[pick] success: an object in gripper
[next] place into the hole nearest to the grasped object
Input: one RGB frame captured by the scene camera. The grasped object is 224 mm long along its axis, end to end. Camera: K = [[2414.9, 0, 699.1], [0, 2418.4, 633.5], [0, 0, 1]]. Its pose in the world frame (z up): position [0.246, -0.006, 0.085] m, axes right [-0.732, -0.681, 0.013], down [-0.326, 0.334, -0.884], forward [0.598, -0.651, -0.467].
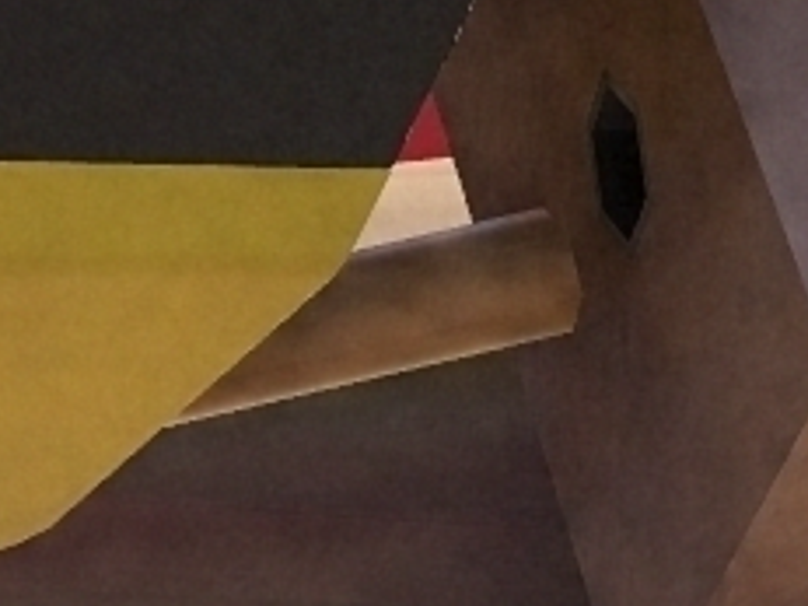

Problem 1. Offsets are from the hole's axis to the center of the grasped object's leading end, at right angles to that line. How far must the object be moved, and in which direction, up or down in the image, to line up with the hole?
6 mm up
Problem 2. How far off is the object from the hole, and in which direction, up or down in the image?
6 mm down
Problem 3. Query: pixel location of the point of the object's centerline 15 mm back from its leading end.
(327, 322)
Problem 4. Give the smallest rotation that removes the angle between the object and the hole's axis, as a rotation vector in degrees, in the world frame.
[4, -2, -4]
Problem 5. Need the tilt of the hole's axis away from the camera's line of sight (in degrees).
71°
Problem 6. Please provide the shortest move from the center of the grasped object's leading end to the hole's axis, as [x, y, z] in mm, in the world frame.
[2.1, -1.0, 5.6]
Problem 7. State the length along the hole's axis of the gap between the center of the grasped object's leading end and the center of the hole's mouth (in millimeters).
5 mm
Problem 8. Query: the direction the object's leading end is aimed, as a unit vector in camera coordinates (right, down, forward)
[0.90, -0.27, 0.35]
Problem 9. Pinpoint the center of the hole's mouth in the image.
(618, 164)
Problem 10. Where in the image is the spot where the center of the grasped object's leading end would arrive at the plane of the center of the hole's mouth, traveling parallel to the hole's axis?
(631, 260)
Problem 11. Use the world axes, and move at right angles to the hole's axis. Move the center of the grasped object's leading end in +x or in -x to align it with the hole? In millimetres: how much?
+x, 2 mm
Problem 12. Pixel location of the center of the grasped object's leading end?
(557, 269)
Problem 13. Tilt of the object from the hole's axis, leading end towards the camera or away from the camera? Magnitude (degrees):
Away, 2°
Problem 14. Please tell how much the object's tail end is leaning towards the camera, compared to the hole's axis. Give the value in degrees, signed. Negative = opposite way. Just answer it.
2
